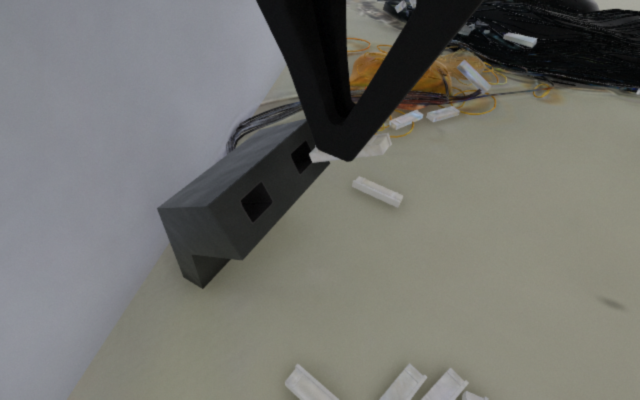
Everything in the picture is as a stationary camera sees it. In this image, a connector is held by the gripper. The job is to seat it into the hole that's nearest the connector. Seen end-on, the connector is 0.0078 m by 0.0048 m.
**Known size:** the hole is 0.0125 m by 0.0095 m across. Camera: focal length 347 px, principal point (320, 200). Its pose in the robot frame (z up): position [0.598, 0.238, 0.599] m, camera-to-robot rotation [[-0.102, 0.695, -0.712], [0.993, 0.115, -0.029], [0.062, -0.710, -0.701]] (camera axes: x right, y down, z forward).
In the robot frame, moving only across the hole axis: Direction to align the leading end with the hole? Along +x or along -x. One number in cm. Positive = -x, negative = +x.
0.2
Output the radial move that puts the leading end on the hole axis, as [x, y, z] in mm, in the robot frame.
[-2.3, 2.3, -2.0]
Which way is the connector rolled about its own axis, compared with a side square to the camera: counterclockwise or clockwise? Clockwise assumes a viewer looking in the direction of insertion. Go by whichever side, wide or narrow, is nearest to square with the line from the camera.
Counterclockwise
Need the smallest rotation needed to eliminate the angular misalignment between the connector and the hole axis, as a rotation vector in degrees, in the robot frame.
[2, 0, -2]
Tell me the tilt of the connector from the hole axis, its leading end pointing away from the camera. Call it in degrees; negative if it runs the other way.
-3.0
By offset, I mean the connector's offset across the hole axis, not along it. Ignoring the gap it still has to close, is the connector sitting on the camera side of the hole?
Yes
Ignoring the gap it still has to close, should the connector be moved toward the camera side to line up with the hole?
No
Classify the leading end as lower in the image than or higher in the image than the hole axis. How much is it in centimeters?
Higher, 0.1 cm
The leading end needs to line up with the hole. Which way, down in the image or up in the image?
Down
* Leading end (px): (313, 153)
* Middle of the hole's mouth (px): (303, 157)
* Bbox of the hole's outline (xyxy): [290, 140, 314, 174]
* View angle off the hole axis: 49.1°
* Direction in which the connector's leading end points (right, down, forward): [-0.81, 0.03, 0.58]
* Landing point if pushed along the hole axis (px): (296, 155)
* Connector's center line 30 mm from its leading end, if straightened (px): (381, 142)
